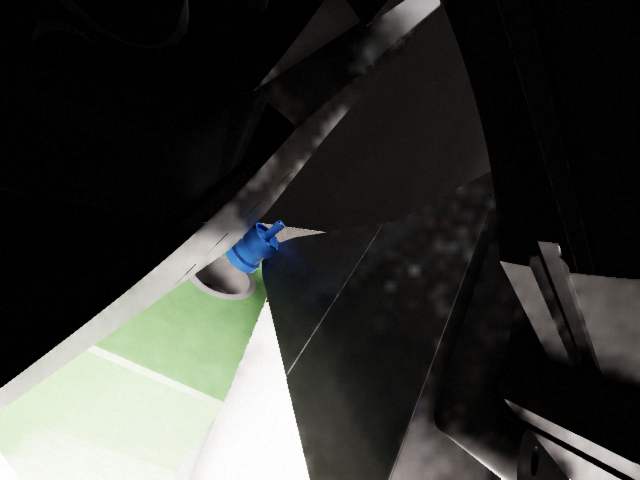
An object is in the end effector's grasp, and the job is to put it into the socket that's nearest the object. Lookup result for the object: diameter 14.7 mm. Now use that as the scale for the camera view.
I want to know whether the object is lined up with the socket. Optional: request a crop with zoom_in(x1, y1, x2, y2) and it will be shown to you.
zoom_in(140, 190, 310, 360)
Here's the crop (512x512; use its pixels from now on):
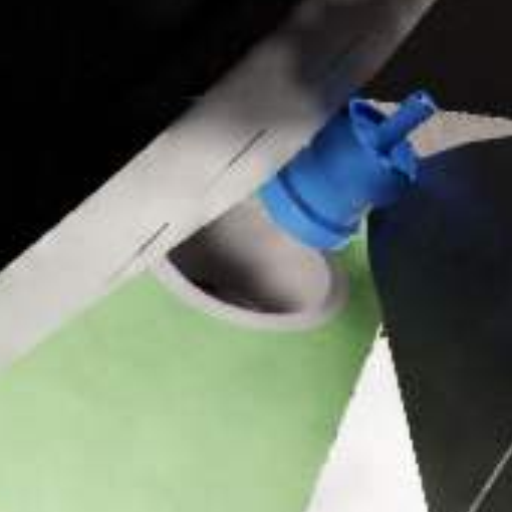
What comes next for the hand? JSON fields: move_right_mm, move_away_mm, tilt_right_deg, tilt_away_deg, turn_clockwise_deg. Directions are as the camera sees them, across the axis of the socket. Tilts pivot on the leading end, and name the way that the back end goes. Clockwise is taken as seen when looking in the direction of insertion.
{"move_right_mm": -2.2, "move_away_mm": -5.8, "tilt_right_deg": -15, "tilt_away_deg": 2, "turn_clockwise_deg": 0}
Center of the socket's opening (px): (252, 254)
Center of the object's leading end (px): (302, 207)
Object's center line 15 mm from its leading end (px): (385, 136)
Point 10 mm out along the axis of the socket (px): (291, 190)
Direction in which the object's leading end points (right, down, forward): [-0.77, 0.62, 0.15]
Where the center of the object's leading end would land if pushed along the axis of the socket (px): (281, 240)
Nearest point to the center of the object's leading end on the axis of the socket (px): (274, 219)
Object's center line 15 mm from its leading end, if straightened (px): (360, 116)
